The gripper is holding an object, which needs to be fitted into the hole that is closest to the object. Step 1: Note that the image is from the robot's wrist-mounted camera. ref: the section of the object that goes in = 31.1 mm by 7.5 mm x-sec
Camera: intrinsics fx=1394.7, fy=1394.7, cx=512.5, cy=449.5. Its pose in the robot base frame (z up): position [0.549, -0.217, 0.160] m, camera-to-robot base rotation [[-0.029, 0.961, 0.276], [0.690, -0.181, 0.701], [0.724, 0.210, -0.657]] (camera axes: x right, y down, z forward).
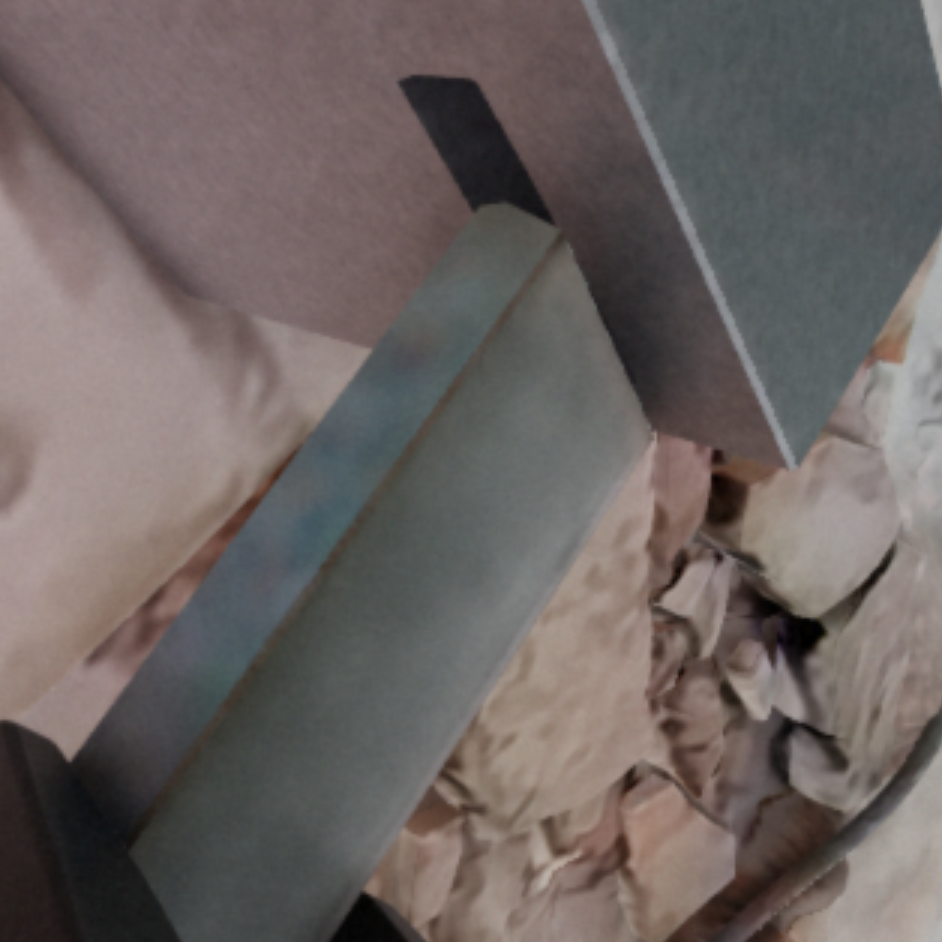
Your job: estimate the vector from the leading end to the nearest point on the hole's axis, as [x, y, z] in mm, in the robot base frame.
[-3.8, -3.3, -4.6]
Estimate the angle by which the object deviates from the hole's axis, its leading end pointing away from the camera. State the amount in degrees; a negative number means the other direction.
-9
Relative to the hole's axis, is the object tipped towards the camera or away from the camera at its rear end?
Away
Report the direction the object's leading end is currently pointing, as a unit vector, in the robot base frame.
[-0.74, 0.67, 0.10]
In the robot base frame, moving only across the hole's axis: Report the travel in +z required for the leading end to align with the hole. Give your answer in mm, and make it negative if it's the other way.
-5
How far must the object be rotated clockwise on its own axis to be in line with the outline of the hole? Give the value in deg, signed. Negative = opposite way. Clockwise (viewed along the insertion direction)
-14
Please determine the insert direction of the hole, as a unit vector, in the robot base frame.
[-0.66, 0.75, 0.00]
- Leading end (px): [581, 325]
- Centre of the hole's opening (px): [526, 242]
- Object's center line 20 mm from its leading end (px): [427, 549]
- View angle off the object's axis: 73°
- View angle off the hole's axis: 63°
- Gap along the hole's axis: 3 mm
